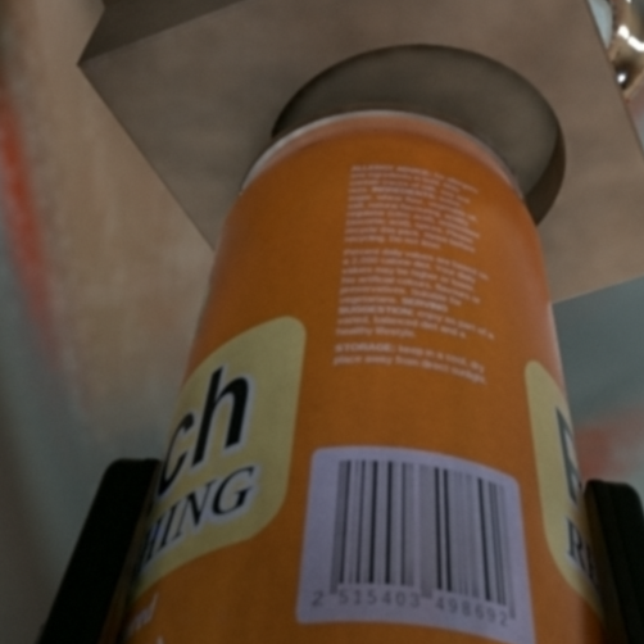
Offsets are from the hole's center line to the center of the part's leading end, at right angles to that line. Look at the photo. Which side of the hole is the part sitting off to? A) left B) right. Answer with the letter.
A
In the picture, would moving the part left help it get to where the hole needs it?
No
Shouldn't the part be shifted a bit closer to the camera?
Yes
